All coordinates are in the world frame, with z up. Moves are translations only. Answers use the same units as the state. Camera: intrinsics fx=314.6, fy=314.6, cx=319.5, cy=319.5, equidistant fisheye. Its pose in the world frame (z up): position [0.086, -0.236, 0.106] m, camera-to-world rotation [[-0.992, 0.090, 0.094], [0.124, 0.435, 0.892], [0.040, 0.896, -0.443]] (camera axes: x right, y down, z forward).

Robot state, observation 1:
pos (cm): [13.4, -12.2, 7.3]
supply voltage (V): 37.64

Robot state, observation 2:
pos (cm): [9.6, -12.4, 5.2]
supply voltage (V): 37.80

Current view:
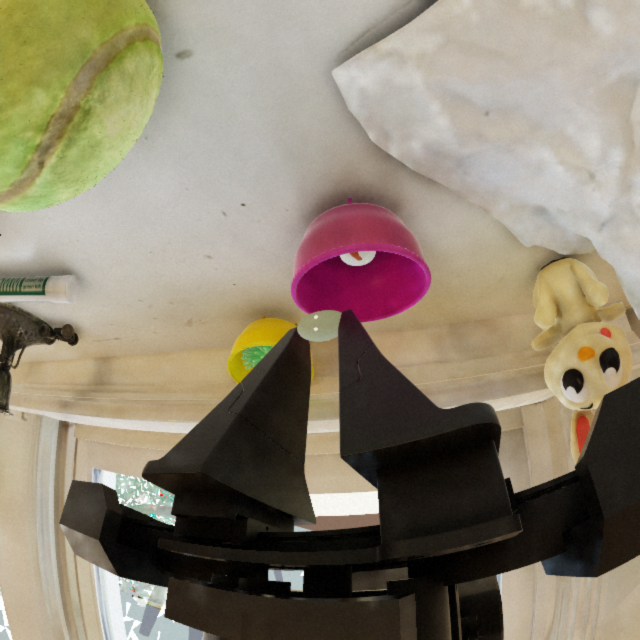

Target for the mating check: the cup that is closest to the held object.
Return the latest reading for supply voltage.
37.80 V
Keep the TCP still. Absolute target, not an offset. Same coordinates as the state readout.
[9.6, -12.4, 5.2]
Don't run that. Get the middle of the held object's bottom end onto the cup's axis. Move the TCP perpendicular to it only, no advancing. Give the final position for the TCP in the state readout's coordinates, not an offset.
[7.9, -12.3, 5.2]
